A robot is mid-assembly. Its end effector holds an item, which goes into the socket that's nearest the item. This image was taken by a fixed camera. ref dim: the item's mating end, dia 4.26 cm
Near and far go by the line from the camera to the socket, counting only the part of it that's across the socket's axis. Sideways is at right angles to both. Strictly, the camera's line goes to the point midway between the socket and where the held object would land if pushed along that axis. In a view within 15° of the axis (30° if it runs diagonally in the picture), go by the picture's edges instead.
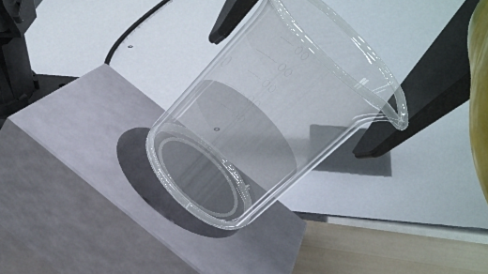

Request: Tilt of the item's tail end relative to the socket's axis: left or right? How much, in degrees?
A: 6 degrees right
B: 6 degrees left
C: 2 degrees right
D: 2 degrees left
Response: A
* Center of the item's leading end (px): (196, 178)
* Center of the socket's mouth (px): (181, 179)
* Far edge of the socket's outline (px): (202, 153)
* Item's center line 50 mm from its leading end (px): (313, 64)
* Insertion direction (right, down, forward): [-0.51, 0.68, 0.52]
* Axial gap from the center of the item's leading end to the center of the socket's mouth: 3 mm
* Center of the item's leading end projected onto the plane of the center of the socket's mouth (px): (190, 185)
